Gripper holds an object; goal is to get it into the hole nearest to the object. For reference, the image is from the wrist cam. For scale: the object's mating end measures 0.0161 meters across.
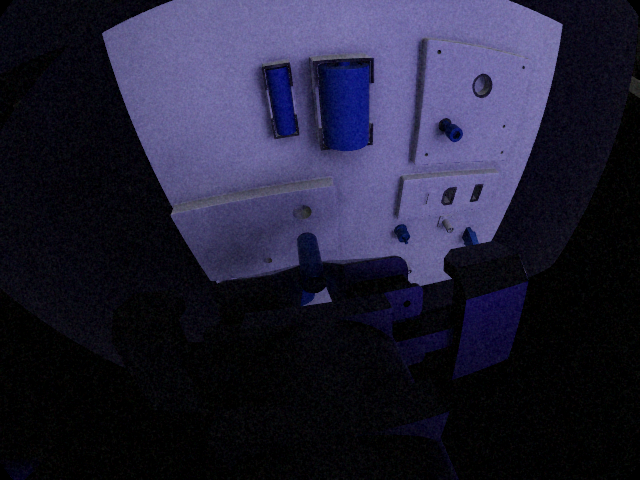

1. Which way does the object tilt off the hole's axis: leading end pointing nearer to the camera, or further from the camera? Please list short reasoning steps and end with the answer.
If it were straight, the object would be seen about 47° from end-on
It's seen about 36° from end-on
Its tail end leans 47 - 36 = 11° nearer to the camera, so its leading end points further from the camera
=> Further
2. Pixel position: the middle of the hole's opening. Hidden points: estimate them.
(302, 212)
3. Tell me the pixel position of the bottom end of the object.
(306, 240)
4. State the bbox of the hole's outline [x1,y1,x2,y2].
[292, 205, 311, 219]
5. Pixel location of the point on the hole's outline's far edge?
(303, 219)
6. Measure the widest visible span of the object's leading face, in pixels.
20 px
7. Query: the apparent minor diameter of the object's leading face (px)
16 px
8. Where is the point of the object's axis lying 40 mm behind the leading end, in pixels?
(312, 275)
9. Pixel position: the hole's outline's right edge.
(311, 211)
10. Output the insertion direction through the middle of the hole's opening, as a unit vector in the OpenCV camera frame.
[-0.13, -0.72, 0.68]
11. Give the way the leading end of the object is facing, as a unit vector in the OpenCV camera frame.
[-0.13, -0.58, 0.80]
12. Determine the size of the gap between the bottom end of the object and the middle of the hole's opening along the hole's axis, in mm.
36.3 mm
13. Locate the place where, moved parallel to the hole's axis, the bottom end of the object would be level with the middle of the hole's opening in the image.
(302, 210)
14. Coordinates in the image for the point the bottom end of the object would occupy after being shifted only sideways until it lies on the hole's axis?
(306, 242)
